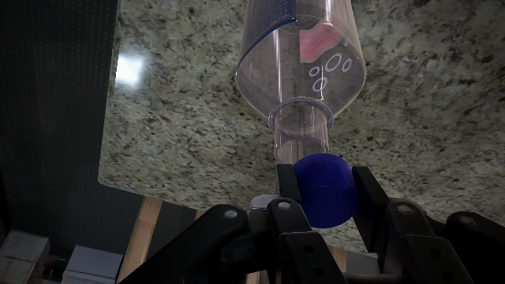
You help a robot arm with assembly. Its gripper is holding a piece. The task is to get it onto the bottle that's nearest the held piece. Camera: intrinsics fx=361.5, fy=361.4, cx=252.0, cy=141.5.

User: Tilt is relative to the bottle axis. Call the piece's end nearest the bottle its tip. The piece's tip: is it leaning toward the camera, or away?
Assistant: away
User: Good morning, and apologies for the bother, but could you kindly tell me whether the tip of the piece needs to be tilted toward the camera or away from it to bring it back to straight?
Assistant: Toward
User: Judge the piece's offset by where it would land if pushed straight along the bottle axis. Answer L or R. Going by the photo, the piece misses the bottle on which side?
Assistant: R
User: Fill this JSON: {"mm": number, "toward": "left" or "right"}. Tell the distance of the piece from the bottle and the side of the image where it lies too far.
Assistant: {"mm": 7.8, "toward": "right"}
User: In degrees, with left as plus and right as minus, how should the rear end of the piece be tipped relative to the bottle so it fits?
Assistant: +5°
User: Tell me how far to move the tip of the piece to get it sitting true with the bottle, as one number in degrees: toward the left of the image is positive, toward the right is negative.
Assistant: -5°
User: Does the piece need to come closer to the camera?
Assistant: Yes.
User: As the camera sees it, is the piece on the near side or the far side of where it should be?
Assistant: the far side
